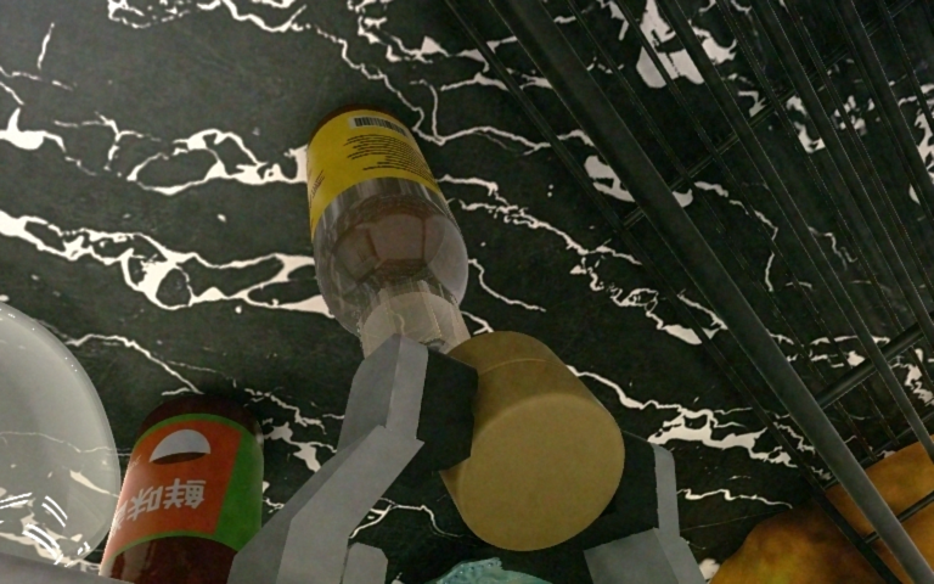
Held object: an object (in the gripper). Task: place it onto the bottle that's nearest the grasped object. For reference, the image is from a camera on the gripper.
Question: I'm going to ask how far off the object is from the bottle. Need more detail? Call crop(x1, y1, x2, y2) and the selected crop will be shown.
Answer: crop(330, 230, 650, 550)
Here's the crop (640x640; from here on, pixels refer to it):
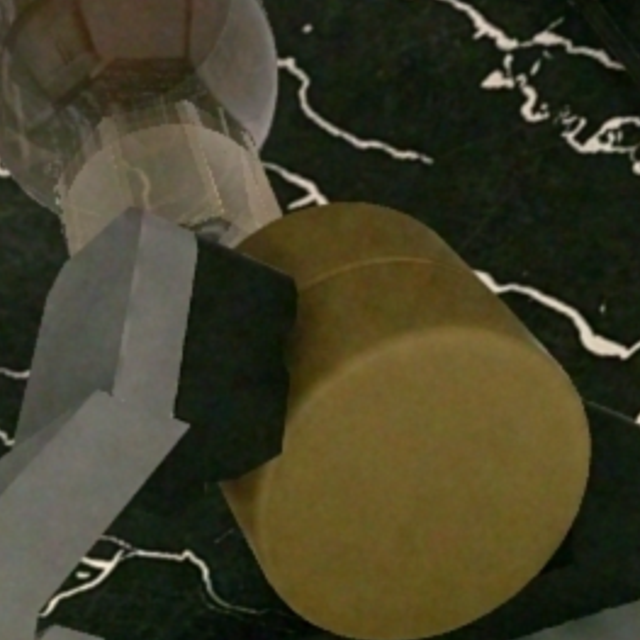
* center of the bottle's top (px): [192, 303]
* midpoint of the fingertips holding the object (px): [381, 339]
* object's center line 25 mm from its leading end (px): [425, 486]
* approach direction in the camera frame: [-0.20, -0.46, 0.86]
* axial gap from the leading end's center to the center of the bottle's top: 13.7 mm
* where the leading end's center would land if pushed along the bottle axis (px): [295, 265]
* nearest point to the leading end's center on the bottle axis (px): [215, 385]
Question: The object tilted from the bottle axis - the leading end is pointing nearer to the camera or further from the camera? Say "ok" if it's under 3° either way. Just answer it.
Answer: further
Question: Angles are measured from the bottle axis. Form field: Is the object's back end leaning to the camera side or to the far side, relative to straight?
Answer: The back end leans 7° to the camera side.
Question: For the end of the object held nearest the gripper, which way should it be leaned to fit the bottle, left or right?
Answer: left
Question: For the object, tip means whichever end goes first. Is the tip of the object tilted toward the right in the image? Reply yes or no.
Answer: no
